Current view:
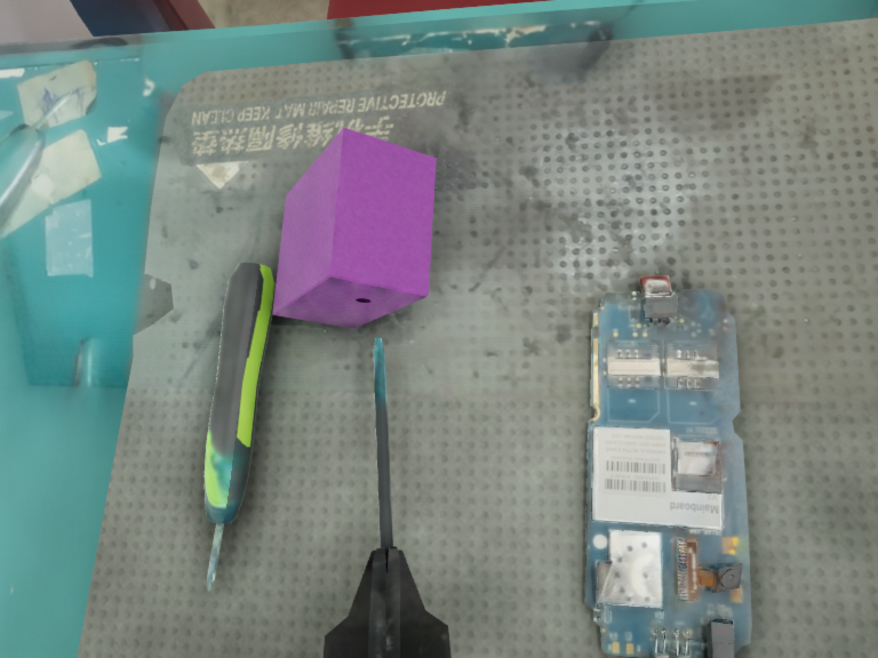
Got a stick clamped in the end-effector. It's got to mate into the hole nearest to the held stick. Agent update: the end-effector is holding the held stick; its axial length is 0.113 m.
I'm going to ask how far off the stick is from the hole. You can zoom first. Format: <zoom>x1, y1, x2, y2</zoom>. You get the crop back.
<zoom>300, 260, 460, 420</zoom>
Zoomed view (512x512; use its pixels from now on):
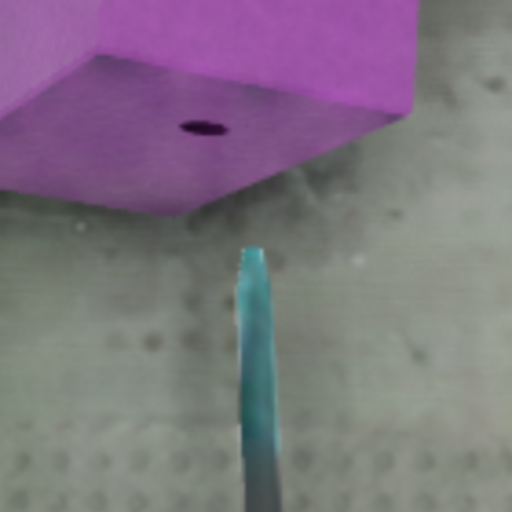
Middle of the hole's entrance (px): (204, 128)
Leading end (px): (252, 250)
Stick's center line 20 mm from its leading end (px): (260, 451)
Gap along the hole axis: 10.6 mm
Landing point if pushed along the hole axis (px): (260, 145)

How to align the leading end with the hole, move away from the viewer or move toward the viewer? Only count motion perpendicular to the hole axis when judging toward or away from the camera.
Toward

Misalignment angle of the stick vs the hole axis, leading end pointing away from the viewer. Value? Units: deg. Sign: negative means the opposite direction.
6

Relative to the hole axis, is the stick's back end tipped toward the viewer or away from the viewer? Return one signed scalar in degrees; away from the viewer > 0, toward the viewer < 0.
-6

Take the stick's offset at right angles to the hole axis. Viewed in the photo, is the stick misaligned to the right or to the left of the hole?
Right
